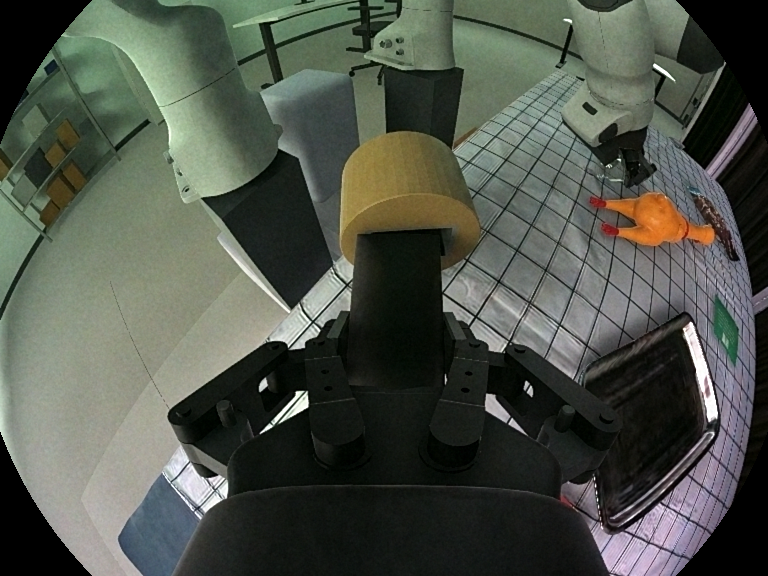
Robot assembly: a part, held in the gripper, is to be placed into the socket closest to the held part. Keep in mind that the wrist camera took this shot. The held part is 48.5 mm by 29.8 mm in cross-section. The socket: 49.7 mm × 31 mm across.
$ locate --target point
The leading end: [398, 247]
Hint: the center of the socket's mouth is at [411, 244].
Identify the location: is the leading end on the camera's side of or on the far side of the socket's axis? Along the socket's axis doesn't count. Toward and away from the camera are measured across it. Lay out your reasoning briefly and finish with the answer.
Leading end at [398, 247], socket at [411, 244]
Gap along the axis ≈ 3.0 mm
Pushed straight in, it lands at [397, 243]
Its miss has a component of 3.2 px towards the camera
Scale that way ≈ 0.91 px/mm
Offset = 3.2 / 0.91 = 3.5 mm
Final answer: camera's side
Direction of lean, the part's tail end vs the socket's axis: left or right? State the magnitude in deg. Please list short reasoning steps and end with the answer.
Leading end at [398, 247]
50 mm back along its center line: [397, 324]
If it were straight, that would be at [406, 323]
The difference has a component of 9.3 px left
At about 1.85 px/mm, that's 9.3 / 1.85 = 5.0 mm
Its tail end leans asin(5.0 / 50) = 6° that way, so its leading end points right
Final answer: left, 6 degrees
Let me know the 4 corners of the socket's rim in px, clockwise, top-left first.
[370, 232], [453, 227], [445, 255], [374, 260]
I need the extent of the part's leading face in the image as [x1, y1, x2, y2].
[356, 232, 440, 260]
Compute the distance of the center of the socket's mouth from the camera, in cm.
18.0 cm
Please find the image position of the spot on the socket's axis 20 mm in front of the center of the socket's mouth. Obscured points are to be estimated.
[415, 271]
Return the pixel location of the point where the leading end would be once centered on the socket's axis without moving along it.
[412, 248]
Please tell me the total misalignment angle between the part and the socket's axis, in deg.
6 degrees
